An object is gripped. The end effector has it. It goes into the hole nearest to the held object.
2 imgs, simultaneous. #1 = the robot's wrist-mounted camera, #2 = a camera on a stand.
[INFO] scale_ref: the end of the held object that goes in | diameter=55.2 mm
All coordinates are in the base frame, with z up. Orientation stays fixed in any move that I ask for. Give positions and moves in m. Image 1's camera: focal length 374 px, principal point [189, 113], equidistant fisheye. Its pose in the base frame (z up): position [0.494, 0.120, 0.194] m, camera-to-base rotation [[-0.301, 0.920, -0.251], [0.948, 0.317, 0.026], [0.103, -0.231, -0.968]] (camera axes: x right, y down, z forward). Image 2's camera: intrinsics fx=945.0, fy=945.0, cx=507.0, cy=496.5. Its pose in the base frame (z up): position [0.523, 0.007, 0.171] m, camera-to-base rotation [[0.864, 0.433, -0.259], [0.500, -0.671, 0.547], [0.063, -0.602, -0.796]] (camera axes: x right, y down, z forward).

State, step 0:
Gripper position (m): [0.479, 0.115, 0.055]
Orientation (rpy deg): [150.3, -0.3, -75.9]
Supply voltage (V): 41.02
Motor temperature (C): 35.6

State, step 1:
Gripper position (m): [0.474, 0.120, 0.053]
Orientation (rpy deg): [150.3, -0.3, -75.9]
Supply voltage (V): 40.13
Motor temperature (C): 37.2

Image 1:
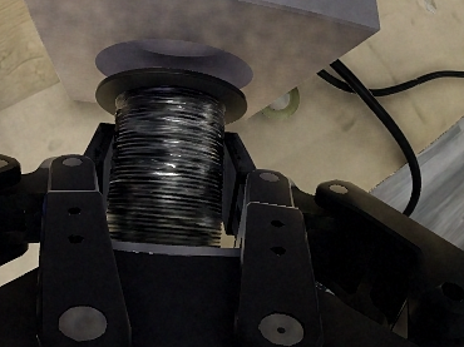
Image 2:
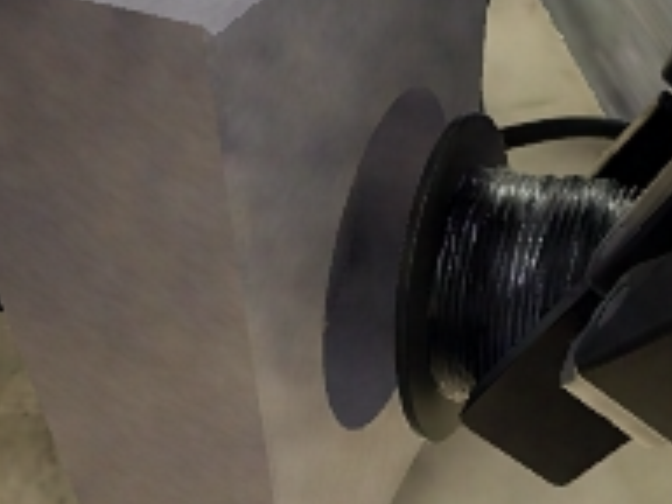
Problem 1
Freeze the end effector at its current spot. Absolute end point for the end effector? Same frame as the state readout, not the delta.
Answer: [0.474, 0.120, 0.053]
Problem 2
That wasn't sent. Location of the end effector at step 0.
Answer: [0.479, 0.115, 0.055]
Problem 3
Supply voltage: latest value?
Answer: 40.13 V
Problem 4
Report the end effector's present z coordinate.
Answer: 0.053 m
